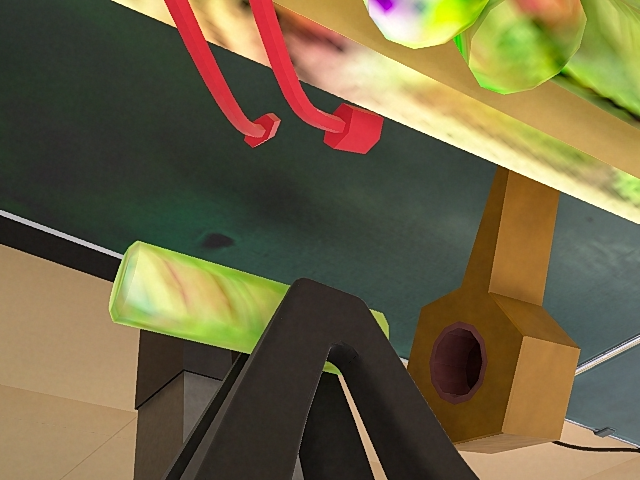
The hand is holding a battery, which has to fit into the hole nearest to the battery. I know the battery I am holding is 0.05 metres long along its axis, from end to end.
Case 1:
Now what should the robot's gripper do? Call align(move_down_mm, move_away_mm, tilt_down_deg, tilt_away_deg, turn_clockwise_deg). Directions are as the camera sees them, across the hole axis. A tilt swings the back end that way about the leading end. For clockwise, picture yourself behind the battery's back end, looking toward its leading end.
align(0.0, 3.3, 3, -2, 0)

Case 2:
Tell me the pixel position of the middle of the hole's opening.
(456, 362)

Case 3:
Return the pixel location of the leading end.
(372, 345)

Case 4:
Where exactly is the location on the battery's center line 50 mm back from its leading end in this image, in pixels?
(119, 278)

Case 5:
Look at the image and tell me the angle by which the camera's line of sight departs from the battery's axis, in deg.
58°

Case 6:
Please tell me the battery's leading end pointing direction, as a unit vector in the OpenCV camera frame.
[0.86, 0.29, 0.41]

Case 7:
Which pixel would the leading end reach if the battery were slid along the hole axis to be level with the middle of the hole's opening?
(467, 364)

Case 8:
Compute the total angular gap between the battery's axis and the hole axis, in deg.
4°
